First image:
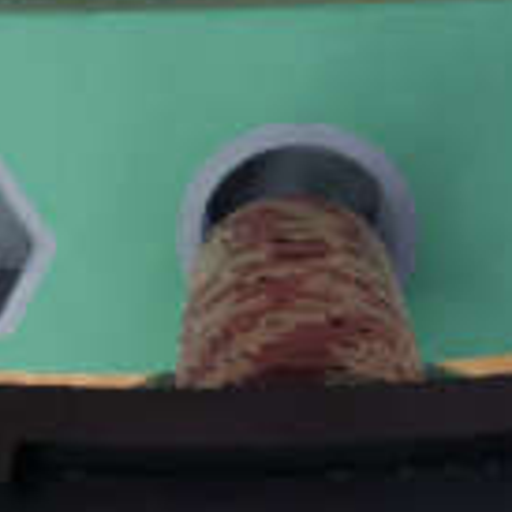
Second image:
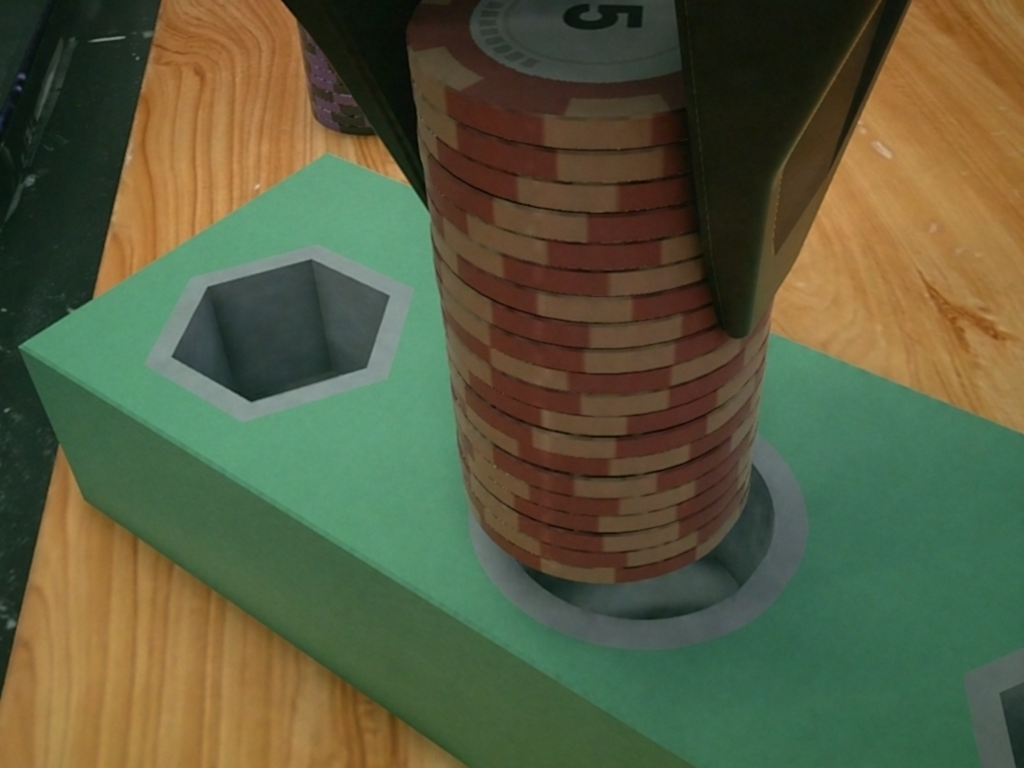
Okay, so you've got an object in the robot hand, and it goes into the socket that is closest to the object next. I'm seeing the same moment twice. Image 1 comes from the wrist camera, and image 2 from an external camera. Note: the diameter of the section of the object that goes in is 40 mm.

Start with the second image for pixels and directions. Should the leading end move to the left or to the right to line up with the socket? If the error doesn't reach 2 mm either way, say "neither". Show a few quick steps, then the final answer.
Leading end at (605, 469), socket at (636, 506)
Gap along the axis ≈ 11.9 mm
Pushed straight in, it lands at (603, 525)
Its miss has a component of 32.0 px to the left
Scale that way ≈ 6.84 px/mm
Offset = 32.0 / 6.84 = 4.7 mm
=> Right
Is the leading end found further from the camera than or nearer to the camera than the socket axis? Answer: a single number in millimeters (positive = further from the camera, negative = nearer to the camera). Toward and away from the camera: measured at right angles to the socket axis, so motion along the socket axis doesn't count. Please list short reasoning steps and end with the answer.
The second image: leading end at (605, 469), socket at (636, 506)
The first image: leading end at (292, 289), socket at (298, 239)
Let g be the gap along the axis, d the offset away from the second image's camera, and s the offset to the right in the second image
s ≈ -4.7 mm
In the second image it looks 4.8 mm out along the axis: 0.66 g + 0.75 d + 0.02 s = 4.8
In the first image it looks 9.5 mm out along the axis: 0.35 g - 0.84 d - 0.4 s = 9.5
Solving: g = 12.0 mm, d = -4.1 mm
=> -4.1
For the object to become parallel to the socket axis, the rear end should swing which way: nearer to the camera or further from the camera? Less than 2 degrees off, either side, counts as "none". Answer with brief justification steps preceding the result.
If it were straight, the object would be seen about 43° from end-on
It's seen about 42° from end-on
Its rear end leans 43 - 42 = 1° nearer to the camera, so its leading end points further from the camera
=> none
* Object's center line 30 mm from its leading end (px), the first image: (297, 362)
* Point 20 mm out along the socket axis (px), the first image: (303, 277)
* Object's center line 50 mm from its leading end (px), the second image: (604, 157)
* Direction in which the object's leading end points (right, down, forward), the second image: [0.06, 0.73, 0.68]
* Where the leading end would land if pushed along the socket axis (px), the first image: (290, 266)
